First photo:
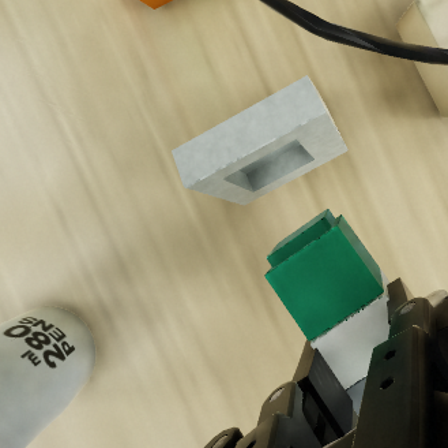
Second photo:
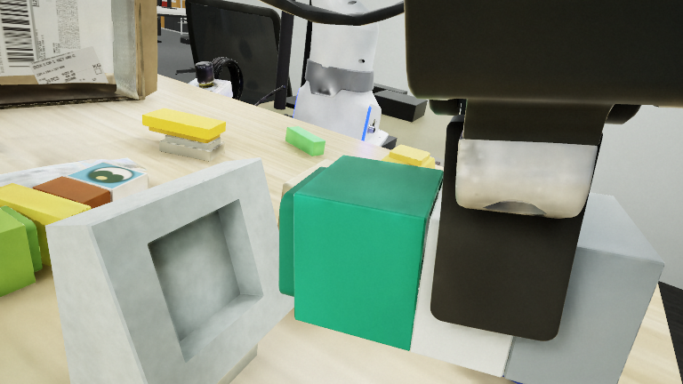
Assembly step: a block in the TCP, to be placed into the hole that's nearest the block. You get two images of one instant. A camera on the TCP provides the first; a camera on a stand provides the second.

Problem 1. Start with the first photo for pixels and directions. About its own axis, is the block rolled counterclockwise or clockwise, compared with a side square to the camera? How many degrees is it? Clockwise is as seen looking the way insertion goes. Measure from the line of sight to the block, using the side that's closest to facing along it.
counterclockwise, 14°

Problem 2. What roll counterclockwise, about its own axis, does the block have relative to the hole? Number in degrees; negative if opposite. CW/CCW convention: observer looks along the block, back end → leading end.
1

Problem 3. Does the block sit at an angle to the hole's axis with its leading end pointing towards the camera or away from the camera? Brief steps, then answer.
If it were straight, the block would be seen about 80° from end-on
It's seen about 94° from end-on
Its back end leans 94 - 80 = 14° away from the camera, so its leading end points towards the camera
Answer: towards

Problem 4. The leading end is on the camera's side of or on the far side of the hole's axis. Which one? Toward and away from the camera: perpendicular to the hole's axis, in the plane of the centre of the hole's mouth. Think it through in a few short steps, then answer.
The first photo: leading end at [298, 231], hole at [272, 168]
The second photo: leading end at [301, 226], hole at [214, 273]
Let g be the gap along the axis, d the offset away from the first photo's camera, and s the offset to the right in the first photo
s ≈ -0.3 mm
In the first photo it looks 26.5 mm out along the axis: 0.94 g + 0.33 d = 26.5
In the second photo it looks -13.2 mm across the axis (down is positive): 0.95 d - 0.3 s = -13.2
Solving: g = 33.1 mm, d = -14.0 mm
Answer: camera's side

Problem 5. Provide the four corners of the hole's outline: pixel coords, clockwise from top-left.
[221, 179], [296, 139], [315, 159], [253, 192]

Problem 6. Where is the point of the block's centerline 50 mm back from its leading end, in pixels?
[374, 341]

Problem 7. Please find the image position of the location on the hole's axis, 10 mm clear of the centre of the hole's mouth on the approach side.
[280, 187]

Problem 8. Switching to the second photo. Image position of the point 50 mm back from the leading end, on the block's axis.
[508, 270]

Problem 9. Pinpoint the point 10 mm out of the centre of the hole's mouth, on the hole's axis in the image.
[240, 275]

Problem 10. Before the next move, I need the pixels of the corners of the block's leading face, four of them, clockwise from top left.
[278, 196], [323, 162], [319, 248], [277, 299]

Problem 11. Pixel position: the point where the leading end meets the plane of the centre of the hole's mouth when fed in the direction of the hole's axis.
[208, 227]

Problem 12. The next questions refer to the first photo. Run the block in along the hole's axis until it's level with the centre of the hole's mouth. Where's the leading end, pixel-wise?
[267, 158]
